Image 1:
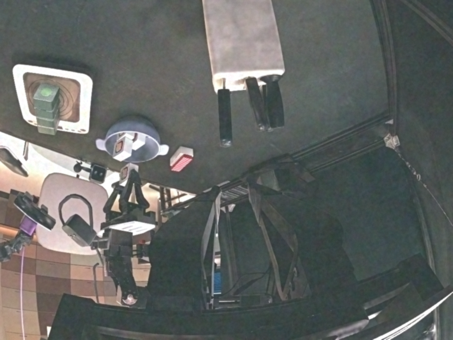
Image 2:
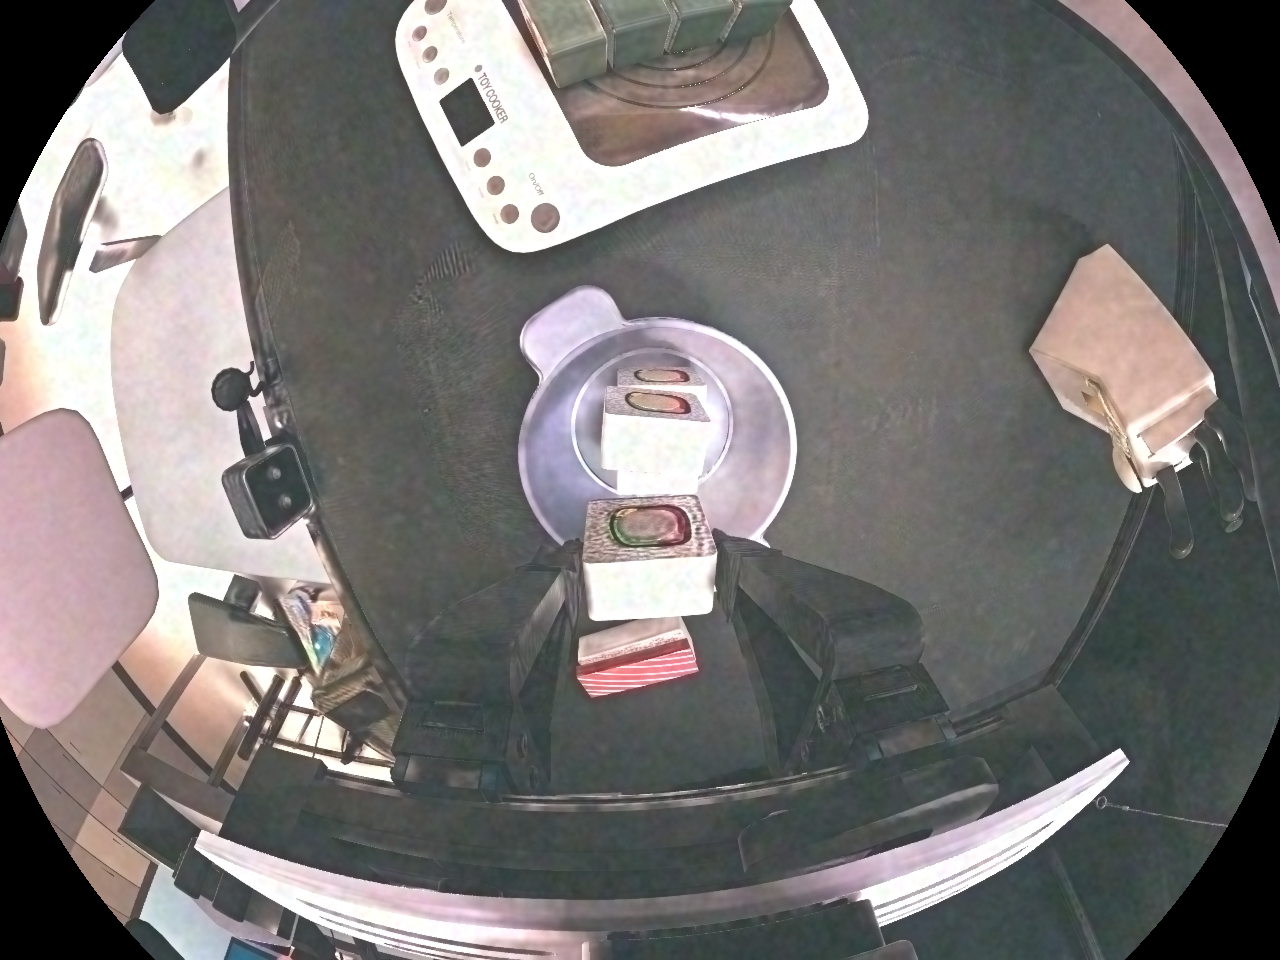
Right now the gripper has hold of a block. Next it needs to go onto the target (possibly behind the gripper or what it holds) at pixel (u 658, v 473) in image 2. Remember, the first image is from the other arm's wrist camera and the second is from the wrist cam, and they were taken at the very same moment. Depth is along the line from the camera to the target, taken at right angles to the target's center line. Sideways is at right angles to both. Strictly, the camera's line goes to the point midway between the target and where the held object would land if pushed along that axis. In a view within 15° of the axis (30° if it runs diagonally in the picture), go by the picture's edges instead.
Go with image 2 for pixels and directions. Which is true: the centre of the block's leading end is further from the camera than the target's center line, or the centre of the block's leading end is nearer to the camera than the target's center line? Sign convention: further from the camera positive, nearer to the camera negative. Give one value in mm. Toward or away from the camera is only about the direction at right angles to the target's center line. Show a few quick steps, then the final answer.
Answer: Image 2: leading end at (644, 523), target at (658, 473)
Image 1: leading end at (129, 166), target at (136, 145)
Let g be the gap along the axis, d the offset away from image 2's camera, and s the offset to the right in image 2
s ≈ -9.0 mm
In image 2 it looks 15.7 mm out along the axis: 0.45 g + 0.89 d + 0.04 s = 15.7
In image 1 it looks 44.1 mm out along the axis: 0.84 g + 0.2 d - 0.5 s = 44.1
Solving: g = 48.7 mm, d = -6.6 mm
So: -6.6

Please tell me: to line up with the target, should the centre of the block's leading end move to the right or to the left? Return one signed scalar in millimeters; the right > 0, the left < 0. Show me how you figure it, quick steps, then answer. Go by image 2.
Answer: Leading end at (644, 523), target at (658, 473)
Gap along the axis ≈ 48.6 mm
Pushed straight on, it lands at (636, 464)
Its miss has a component of 20.4 px to the left
Scale that way ≈ 2.26 px/mm
Offset = 20.4 / 2.26 = 9.0 mm
So: 9.0

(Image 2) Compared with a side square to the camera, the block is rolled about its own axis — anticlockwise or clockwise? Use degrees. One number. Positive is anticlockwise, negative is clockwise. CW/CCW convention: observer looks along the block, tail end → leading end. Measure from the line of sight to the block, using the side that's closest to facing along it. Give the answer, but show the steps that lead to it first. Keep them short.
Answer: Across its leading end, its midline runs from (591, 525) to (695, 520)
Square to the camera, that would run from (592, 529) to (695, 516)
So it's rolled about 5° clockwise
So: -5

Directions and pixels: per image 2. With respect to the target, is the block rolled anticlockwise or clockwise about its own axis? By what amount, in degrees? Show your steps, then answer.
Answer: Across its leading end, its midline runs from (591, 525) to (695, 520)
Matched to the target, that would run from (591, 524) to (695, 521)
So it's rolled about 1° anticlockwise
So: anticlockwise, 1°
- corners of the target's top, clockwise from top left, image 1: (127, 147), (136, 139), (144, 143), (135, 150)
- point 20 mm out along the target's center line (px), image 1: (135, 153)
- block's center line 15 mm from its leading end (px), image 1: (128, 173)
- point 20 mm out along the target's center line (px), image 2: (663, 495)
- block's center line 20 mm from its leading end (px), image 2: (648, 556)
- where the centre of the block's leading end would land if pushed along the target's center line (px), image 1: (131, 146)

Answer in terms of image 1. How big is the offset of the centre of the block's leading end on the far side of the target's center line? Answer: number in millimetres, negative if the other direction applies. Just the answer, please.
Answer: 6.1

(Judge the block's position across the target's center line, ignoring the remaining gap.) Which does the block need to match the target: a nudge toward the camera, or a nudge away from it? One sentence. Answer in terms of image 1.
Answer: It needs a nudge toward the camera.
